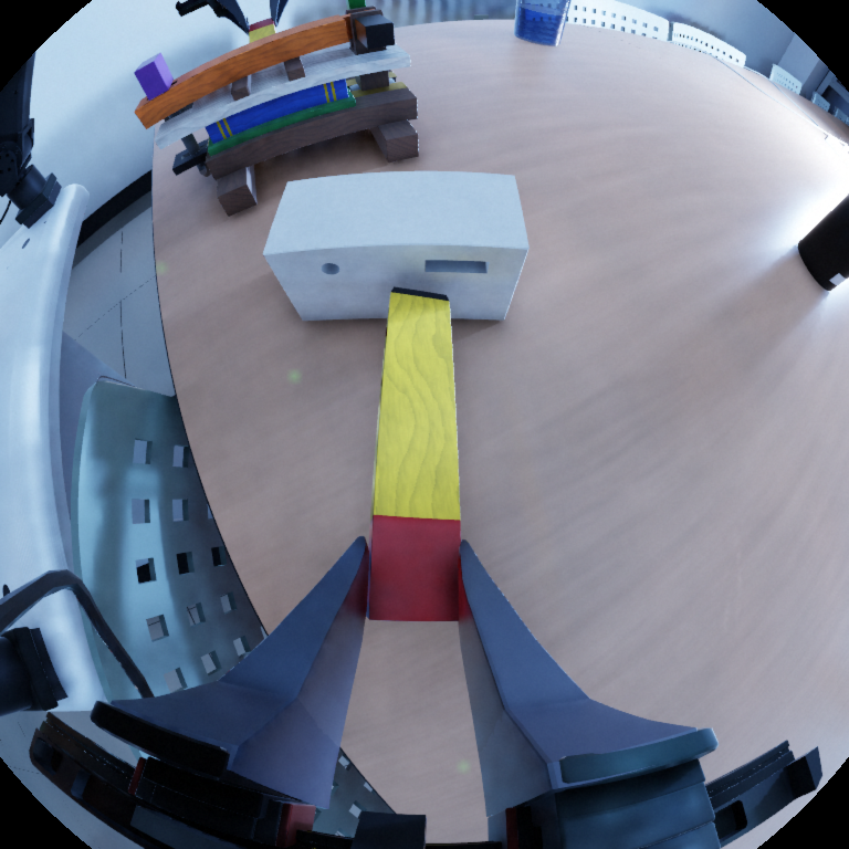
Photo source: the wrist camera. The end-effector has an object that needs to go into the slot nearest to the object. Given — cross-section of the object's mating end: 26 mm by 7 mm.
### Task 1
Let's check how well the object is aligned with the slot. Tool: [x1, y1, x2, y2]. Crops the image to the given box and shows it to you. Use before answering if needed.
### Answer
[300, 190, 590, 480]
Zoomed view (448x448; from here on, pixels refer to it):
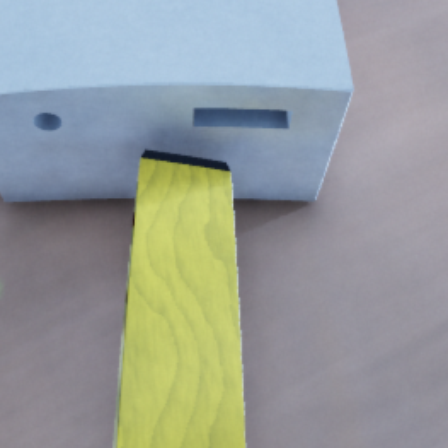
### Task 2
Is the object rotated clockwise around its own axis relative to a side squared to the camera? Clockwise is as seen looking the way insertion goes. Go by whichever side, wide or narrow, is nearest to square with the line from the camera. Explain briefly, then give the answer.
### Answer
Across its leading end, its midline runs from (144, 150) to (226, 163)
Square to the camera, that would run from (143, 155) to (227, 158)
So it's rolled about 10° clockwise
So: Yes
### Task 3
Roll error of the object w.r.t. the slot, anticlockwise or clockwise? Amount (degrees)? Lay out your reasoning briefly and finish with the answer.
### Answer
Across its leading end, its midline runs from (144, 150) to (226, 163)
Matched to the slot, that would run from (143, 156) to (228, 156)
So it's rolled about 12° clockwise
So: Clockwise, 12 degrees
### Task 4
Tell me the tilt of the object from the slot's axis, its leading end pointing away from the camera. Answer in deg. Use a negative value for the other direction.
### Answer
13
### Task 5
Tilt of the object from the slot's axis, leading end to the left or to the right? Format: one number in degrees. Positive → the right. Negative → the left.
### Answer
-1
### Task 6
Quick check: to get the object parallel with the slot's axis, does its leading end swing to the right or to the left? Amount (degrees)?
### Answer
Right, 1 degree
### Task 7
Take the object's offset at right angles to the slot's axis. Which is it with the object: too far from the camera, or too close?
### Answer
Too far from the camera, 8.5 mm.
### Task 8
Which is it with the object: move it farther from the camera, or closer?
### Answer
Move it closer to the camera, 8.5 mm.
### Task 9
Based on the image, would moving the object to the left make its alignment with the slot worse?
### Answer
Yes
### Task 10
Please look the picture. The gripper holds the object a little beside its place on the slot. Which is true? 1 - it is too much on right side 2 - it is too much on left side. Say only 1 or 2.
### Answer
2
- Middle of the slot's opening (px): (242, 118)
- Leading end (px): (185, 156)
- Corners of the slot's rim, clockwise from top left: (192, 107), (292, 110), (288, 129), (193, 126)
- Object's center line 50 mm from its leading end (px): (181, 301)
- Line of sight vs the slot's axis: 51 degrees
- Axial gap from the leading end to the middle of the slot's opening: 7.6 mm
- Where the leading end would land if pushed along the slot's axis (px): (186, 135)
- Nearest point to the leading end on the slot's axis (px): (242, 139)
